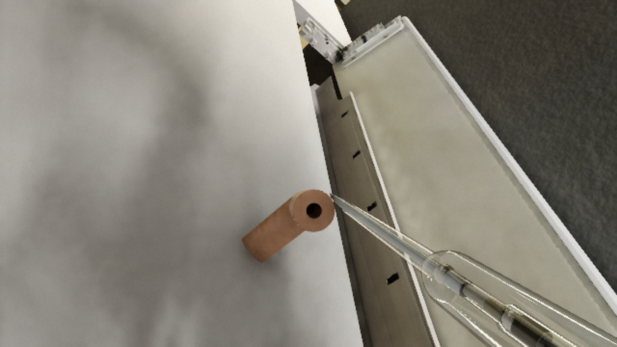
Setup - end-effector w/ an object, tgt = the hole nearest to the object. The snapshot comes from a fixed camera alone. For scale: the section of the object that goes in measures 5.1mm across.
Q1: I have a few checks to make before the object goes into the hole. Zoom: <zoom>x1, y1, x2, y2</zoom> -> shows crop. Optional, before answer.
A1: <zoom>270, 160, 370, 260</zoom>
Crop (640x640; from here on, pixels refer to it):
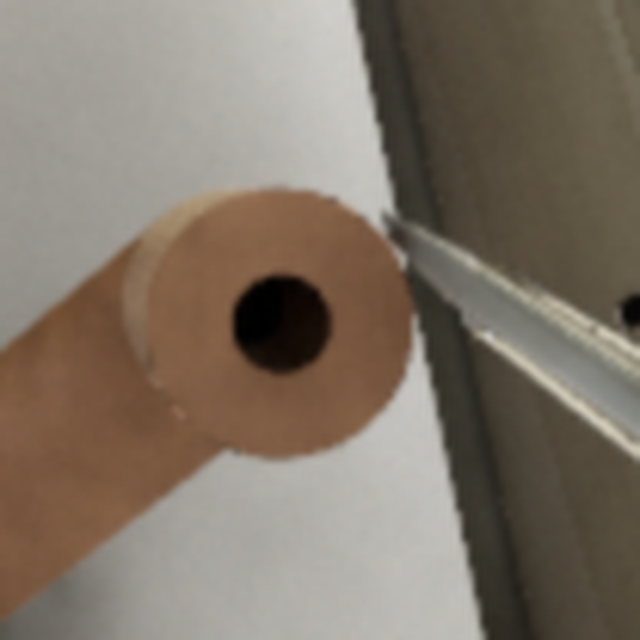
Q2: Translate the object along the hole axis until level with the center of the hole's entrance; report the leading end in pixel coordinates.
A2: x=384, y=228
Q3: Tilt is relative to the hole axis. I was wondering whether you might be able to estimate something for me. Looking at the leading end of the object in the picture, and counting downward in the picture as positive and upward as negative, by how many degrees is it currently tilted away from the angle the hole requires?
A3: -17°
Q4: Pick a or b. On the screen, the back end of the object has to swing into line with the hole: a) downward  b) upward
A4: b
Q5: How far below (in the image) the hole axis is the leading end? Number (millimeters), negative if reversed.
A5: -5.9
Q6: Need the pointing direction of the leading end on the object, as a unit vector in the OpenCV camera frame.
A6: [-0.39, -0.25, 0.89]
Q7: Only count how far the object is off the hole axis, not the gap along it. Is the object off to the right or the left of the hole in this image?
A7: The right
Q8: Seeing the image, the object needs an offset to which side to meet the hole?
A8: The left
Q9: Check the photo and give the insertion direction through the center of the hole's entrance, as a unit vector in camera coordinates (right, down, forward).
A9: [-0.09, 0.04, 1.00]
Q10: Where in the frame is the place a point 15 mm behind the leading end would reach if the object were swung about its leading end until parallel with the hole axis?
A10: x=427, y=232
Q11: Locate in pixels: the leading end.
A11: x=389, y=228
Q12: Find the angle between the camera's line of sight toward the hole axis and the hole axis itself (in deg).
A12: 6
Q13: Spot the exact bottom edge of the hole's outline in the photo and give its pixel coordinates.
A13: x=281, y=373
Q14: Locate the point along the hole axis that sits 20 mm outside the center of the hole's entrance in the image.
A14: x=319, y=342
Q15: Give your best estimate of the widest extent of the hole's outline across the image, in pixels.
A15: 100
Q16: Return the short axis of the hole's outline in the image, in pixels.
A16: 98
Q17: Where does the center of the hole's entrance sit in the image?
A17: x=281, y=323
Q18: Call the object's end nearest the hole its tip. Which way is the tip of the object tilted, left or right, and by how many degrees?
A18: Left, 18 degrees
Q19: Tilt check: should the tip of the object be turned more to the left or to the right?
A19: right
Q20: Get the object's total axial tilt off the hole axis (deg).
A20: 25
